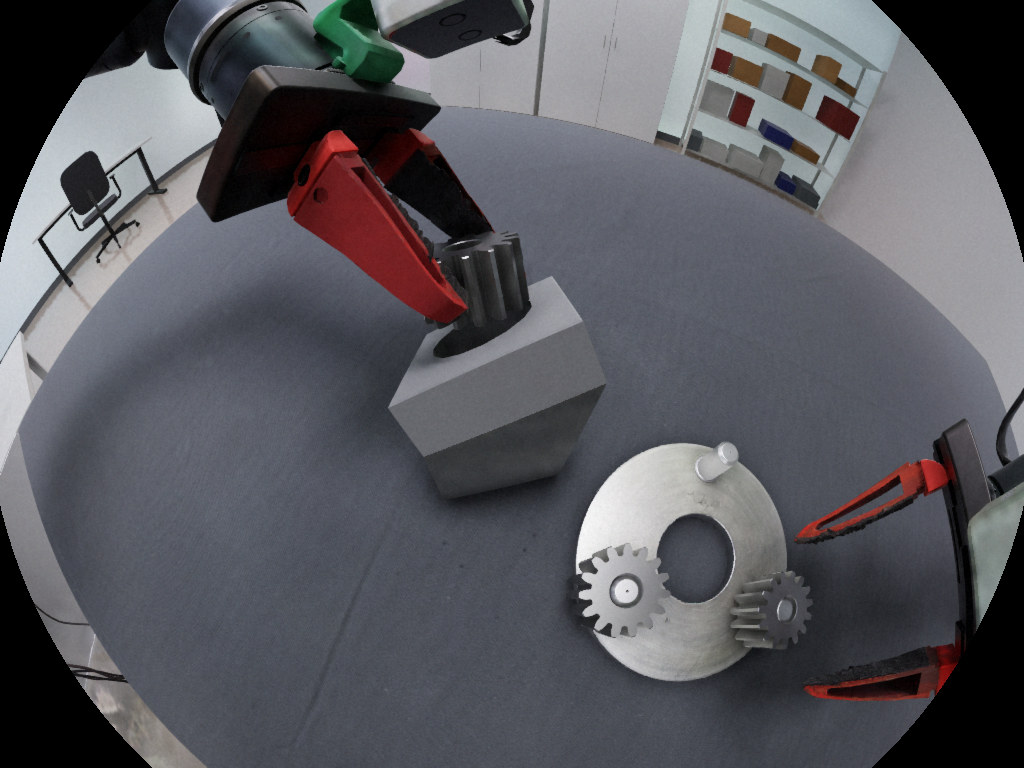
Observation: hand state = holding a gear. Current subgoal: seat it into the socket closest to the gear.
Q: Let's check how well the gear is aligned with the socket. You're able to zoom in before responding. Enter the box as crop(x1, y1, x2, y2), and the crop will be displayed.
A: crop(400, 220, 590, 410)
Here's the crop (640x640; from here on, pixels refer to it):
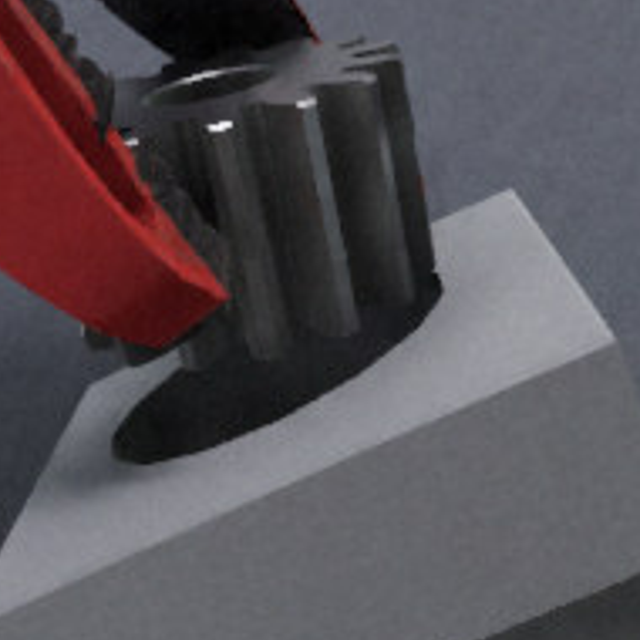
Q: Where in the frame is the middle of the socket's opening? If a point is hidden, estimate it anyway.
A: (273, 359)
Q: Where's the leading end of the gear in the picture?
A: (257, 288)
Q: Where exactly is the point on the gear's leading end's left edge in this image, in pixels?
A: (83, 338)
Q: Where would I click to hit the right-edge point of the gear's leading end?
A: (428, 244)
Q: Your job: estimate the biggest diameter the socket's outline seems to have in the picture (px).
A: 372
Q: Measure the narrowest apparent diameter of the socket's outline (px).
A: 98
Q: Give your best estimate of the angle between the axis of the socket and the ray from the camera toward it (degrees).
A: 75
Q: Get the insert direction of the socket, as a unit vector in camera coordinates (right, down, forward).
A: [0.42, 0.80, 0.43]
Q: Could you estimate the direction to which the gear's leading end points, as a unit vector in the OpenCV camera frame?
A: [0.17, 0.81, 0.56]
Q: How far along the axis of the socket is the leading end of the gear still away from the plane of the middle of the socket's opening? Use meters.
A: 0.0090 m
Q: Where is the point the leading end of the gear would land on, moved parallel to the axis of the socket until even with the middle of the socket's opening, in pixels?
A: (291, 353)
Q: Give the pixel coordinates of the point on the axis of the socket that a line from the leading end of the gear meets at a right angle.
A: (239, 295)
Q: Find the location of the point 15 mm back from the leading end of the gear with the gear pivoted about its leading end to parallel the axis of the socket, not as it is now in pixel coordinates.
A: (199, 176)
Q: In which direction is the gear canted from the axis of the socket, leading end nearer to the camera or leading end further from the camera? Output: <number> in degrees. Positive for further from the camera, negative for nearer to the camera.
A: +10
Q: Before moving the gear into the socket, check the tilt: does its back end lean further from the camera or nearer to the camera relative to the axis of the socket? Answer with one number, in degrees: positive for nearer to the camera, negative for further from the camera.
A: +10
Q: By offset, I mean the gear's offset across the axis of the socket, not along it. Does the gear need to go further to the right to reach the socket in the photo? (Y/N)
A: N
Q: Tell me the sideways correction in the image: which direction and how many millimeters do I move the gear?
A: Left, 2.3 mm
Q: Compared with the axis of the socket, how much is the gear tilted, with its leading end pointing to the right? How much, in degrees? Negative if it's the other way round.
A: -14
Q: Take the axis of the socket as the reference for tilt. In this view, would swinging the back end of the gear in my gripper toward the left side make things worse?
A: No
